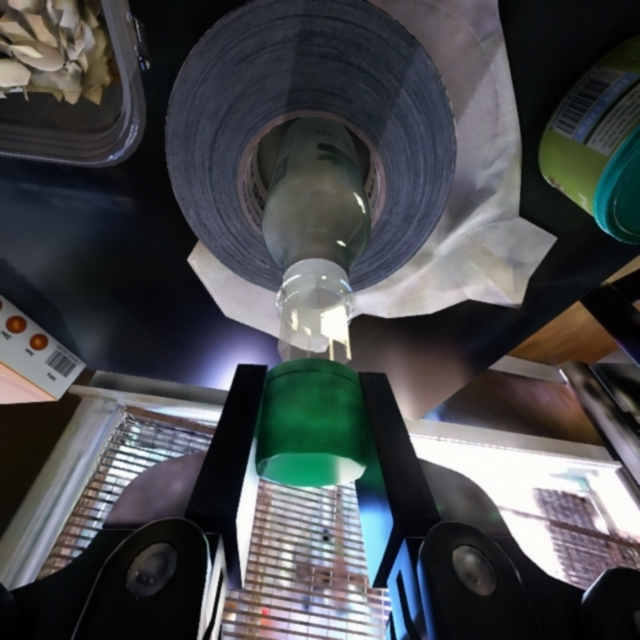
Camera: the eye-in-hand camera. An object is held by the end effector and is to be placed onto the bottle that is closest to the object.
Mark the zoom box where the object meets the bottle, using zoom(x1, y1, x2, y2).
zoom(180, 280, 410, 510)
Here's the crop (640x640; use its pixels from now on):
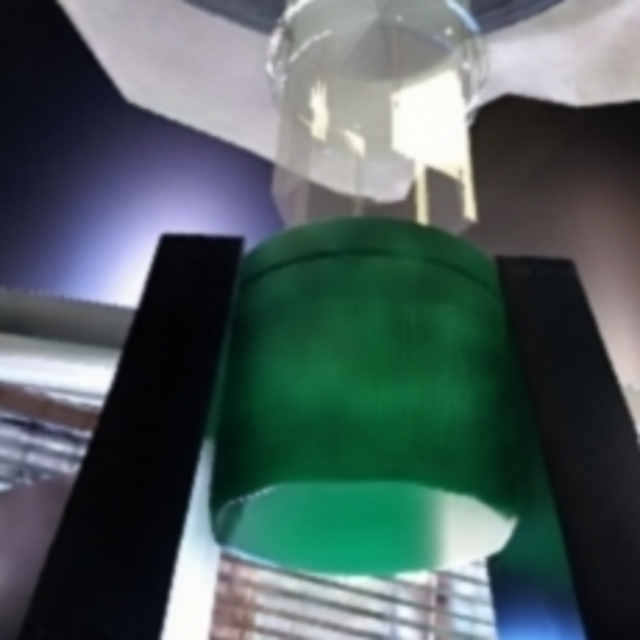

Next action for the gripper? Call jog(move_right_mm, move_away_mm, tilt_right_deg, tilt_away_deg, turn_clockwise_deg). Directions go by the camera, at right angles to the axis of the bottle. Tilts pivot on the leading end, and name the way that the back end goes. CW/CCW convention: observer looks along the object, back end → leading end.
jog(0.7, -0.7, 0, 1, 0)

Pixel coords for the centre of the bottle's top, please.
(375, 207)

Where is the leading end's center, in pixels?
(367, 295)

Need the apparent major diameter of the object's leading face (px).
271 px

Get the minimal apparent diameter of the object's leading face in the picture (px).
145 px

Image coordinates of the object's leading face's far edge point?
(366, 359)

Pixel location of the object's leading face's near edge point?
(368, 214)

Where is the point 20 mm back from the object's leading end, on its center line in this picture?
(361, 524)

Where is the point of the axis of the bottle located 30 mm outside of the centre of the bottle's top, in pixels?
(371, 528)

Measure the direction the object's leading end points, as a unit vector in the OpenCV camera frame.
[0.00, -0.72, 0.69]

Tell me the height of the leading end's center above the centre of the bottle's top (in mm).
9.6 mm

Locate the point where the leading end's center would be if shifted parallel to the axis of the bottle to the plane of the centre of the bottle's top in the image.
(368, 212)

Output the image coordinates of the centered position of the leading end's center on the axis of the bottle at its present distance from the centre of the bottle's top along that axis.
(374, 291)
